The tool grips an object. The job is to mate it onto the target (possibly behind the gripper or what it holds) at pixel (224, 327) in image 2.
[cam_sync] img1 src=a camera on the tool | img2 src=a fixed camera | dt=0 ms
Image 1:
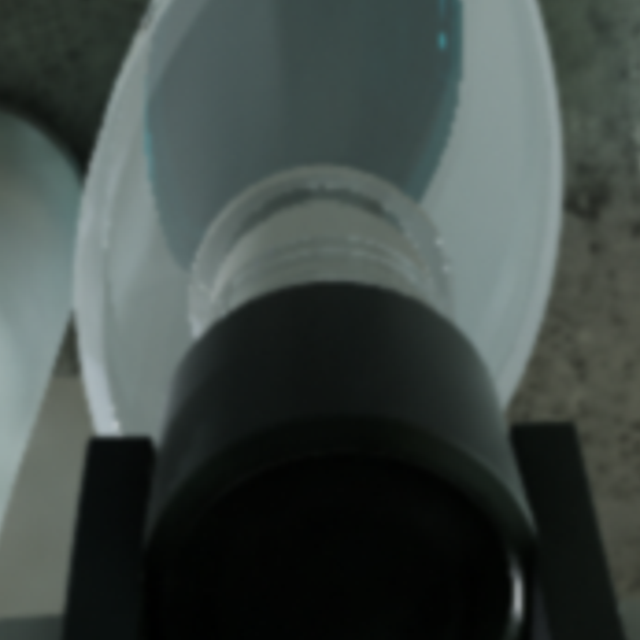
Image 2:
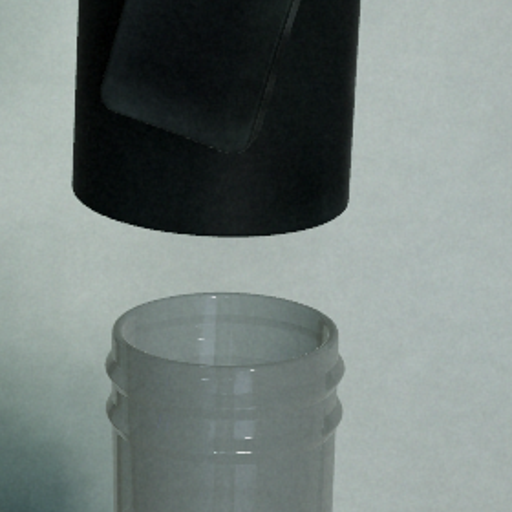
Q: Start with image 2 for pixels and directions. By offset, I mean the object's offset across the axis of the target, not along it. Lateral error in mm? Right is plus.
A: -2.5 mm

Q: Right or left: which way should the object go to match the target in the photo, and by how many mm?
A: Right, 2.5 mm

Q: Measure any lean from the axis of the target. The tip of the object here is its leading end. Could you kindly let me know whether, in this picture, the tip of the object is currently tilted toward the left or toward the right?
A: The tip is tilted toward the left.

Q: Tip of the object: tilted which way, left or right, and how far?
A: 2° to the left
